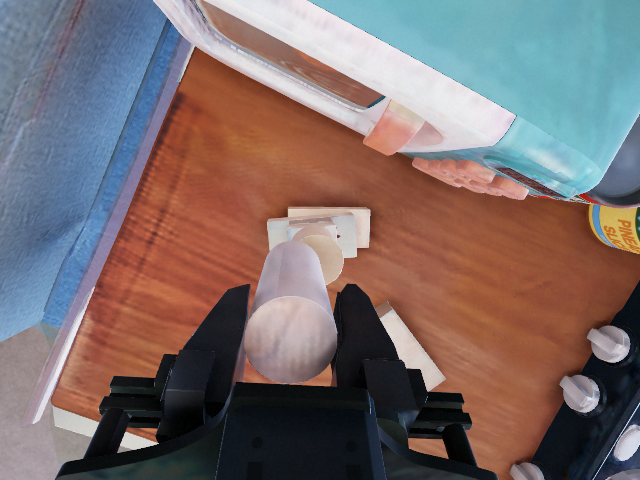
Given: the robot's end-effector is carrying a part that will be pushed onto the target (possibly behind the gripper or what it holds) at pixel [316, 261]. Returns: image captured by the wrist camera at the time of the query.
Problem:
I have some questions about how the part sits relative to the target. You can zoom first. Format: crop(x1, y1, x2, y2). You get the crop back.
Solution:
crop(190, 200, 370, 380)
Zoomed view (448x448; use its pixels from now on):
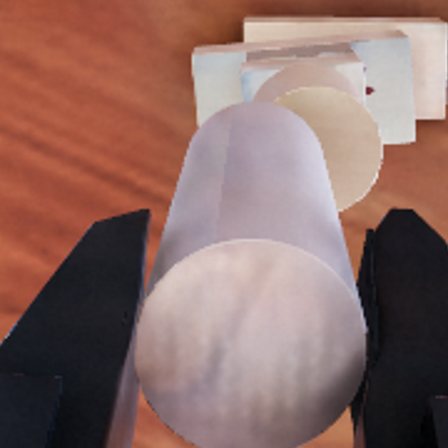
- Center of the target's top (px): (316, 152)
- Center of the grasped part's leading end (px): (254, 168)
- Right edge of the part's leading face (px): (323, 157)
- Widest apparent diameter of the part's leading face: 139 px
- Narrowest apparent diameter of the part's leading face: 133 px
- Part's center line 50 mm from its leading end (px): (253, 247)
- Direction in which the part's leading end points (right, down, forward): [-0.06, -0.19, 0.98]
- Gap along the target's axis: 3.5 mm
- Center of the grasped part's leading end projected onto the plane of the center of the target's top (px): (254, 164)
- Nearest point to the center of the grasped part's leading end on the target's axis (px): (317, 156)
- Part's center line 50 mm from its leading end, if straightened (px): (258, 251)

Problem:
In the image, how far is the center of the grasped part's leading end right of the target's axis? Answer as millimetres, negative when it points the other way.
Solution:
-13.6

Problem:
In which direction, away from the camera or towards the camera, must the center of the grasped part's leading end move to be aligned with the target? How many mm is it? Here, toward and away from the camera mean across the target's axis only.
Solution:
Towards, 0.4 mm

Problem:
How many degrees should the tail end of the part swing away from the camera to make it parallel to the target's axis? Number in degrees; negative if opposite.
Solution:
1

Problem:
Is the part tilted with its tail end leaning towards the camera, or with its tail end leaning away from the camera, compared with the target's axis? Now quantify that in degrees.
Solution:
Towards, 1°
